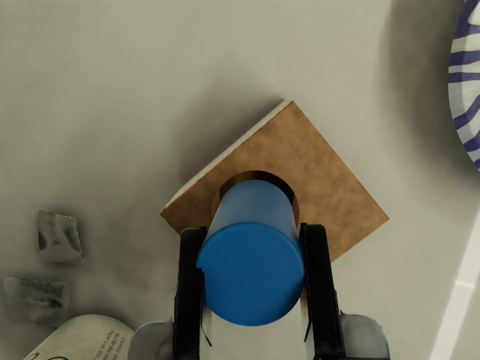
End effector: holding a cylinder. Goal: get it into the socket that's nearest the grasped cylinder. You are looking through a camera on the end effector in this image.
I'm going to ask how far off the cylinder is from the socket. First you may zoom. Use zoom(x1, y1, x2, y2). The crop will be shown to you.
zoom(140, 130, 340, 330)
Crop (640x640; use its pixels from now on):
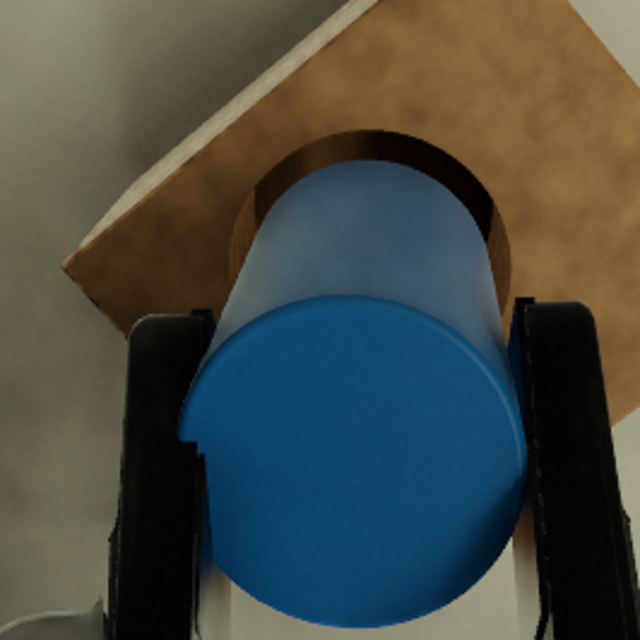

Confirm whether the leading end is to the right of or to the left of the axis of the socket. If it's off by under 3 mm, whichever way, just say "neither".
neither

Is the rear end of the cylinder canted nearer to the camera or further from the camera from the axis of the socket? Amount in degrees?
nearer, 1°

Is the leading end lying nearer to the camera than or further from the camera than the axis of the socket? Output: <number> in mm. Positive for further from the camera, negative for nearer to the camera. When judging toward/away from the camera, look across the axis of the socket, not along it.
-0.3

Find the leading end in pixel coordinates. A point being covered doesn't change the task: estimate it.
(369, 276)

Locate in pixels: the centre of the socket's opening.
(369, 268)

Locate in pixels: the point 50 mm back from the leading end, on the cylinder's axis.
(362, 419)

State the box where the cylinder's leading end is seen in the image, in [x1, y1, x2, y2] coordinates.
[250, 158, 490, 390]

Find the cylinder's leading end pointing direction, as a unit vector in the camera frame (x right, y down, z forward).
[0.05, -0.18, 0.98]

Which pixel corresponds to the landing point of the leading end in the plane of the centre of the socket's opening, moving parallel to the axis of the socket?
(370, 266)

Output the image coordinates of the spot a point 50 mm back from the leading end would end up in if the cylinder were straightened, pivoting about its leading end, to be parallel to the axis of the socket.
(361, 424)
